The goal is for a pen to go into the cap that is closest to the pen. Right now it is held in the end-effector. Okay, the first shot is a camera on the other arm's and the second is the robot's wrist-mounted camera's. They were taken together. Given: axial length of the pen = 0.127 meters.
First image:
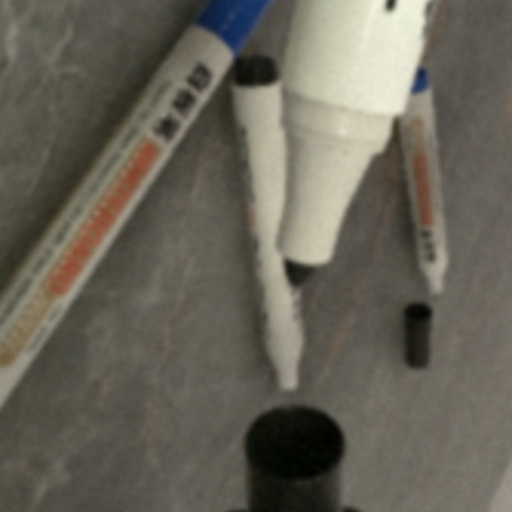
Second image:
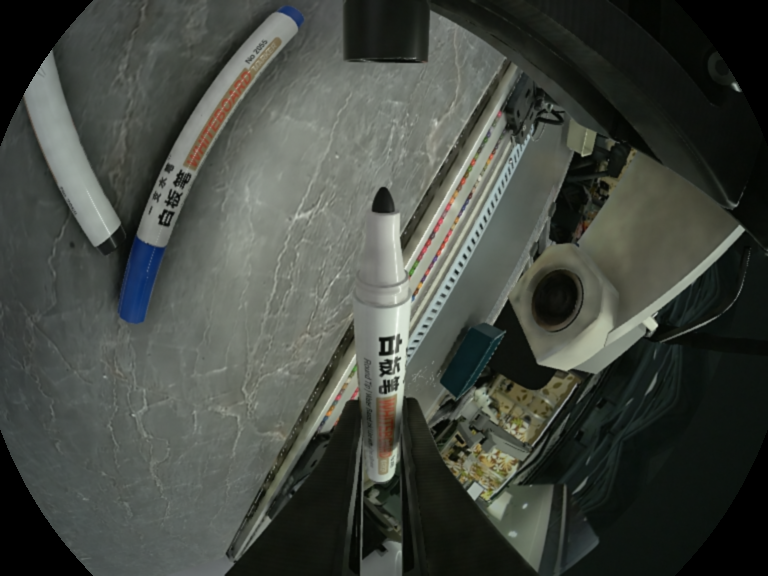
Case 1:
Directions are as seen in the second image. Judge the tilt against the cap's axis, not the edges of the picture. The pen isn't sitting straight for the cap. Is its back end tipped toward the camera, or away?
Toward

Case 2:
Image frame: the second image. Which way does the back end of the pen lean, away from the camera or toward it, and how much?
Toward the camera, 13 degrees.

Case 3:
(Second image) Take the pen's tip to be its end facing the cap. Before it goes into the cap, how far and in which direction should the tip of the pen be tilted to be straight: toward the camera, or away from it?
13° toward the camera
